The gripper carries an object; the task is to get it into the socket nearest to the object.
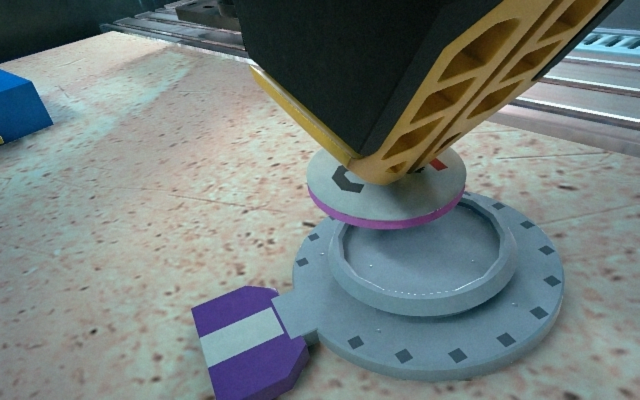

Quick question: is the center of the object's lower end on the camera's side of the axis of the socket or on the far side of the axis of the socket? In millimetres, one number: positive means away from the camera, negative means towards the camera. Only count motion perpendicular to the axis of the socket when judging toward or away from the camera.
3.7
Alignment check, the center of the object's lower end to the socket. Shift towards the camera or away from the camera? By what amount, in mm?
3.7 mm towards
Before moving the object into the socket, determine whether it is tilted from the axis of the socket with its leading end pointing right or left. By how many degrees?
4.7° left
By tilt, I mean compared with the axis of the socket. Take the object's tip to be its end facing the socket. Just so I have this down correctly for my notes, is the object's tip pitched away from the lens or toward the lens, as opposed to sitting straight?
Away
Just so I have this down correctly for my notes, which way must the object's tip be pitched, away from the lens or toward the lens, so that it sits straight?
Toward
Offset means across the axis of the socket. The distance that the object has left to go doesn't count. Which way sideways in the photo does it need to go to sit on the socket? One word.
right
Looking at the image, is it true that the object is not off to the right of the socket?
Yes
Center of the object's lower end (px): [384, 178]
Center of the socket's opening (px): [418, 235]
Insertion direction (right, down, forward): [0.15, 0.82, 0.55]
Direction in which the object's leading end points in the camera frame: [0.08, 0.79, 0.61]
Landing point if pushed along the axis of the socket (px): [389, 228]
